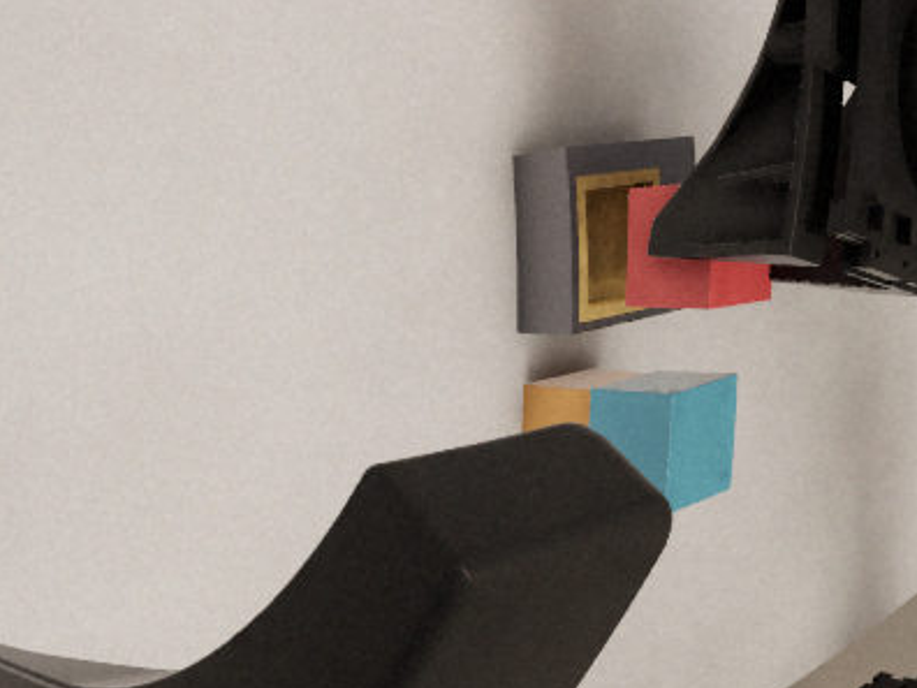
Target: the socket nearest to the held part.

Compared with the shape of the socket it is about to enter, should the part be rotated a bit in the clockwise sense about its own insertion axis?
No

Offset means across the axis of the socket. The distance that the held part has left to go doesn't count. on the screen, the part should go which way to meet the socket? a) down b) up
b

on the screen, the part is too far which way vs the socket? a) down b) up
a

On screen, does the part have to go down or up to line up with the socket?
Up
